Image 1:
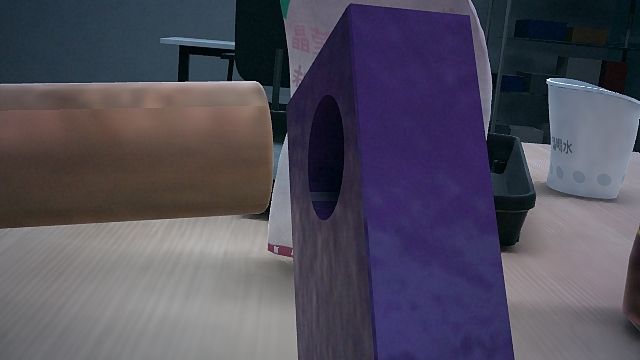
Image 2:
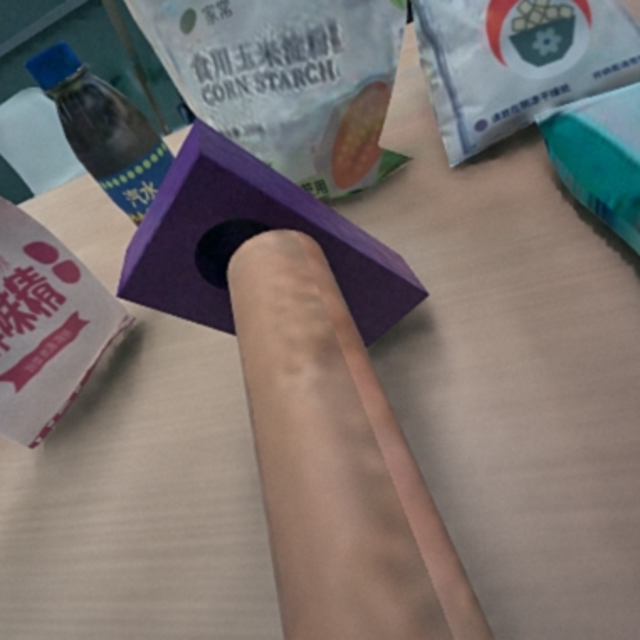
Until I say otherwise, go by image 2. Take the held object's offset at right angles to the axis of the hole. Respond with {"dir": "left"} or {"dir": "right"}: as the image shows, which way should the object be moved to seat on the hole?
{"dir": "left"}
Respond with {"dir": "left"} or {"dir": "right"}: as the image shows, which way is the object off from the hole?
{"dir": "right"}
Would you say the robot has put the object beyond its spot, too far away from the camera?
No
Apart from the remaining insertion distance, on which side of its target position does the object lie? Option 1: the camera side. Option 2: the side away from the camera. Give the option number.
1
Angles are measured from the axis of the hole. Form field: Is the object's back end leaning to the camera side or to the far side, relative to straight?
The back end leans 4° to the far side.
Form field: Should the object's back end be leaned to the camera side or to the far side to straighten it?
The back end should be leaned 4° to the camera side.
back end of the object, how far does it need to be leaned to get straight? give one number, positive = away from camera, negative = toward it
-4°
